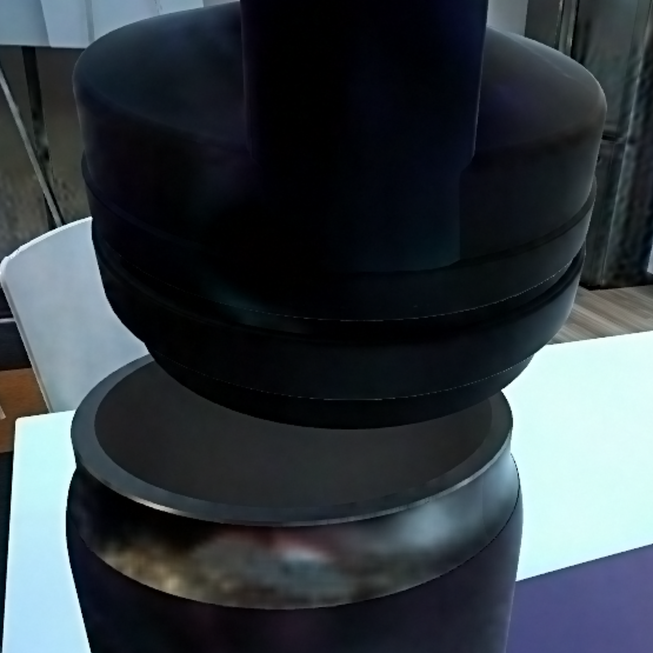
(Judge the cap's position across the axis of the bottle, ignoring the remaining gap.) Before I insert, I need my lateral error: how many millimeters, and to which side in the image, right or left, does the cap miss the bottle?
8.3 mm, right

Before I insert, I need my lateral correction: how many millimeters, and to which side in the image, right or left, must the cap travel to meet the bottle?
8.3 mm, left

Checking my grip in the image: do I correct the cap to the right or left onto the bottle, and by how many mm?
Left, 8.3 mm

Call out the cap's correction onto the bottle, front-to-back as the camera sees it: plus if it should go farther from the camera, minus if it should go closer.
-3.5 mm

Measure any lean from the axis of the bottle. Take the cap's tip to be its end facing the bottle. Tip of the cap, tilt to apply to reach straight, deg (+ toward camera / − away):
13°

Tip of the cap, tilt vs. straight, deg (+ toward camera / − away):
-13°
